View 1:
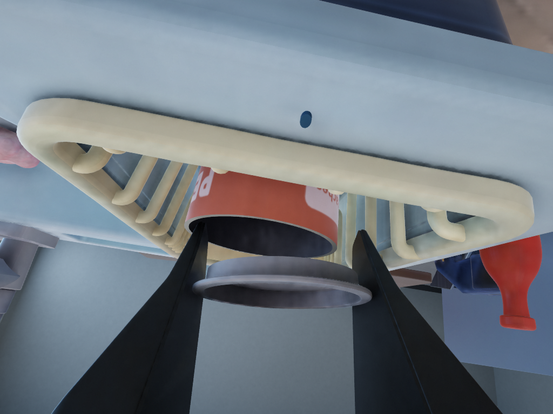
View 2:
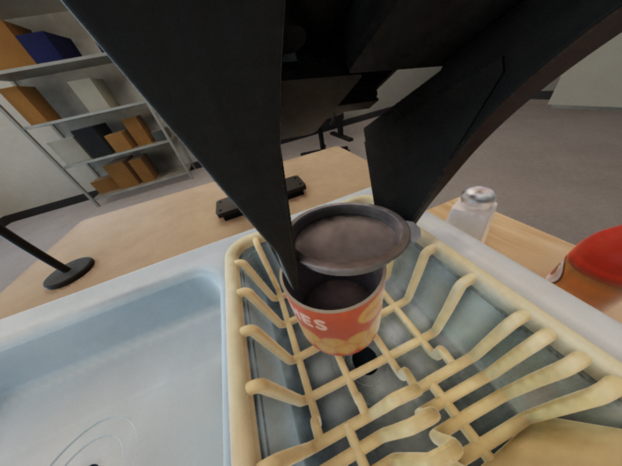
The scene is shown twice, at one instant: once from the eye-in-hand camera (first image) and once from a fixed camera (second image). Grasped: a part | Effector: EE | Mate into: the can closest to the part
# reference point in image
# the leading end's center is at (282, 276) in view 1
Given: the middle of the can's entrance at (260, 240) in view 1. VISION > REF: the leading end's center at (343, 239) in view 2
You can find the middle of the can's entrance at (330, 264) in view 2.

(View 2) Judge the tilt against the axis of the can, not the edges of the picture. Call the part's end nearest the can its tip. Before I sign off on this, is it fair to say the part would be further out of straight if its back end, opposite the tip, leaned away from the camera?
Yes
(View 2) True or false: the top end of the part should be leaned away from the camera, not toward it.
False
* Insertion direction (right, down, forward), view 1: [0.14, -0.93, 0.35]
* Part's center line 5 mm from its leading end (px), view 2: (343, 232)
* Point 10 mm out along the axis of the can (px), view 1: (256, 264)
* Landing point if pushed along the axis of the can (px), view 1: (286, 243)
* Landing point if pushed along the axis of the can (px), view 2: (345, 255)
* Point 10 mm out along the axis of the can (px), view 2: (328, 252)
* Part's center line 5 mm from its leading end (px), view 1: (281, 289)
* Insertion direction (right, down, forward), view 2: [0.17, 0.76, 0.63]
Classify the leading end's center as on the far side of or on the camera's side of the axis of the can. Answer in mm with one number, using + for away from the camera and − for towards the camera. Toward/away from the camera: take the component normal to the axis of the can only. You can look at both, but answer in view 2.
5.4
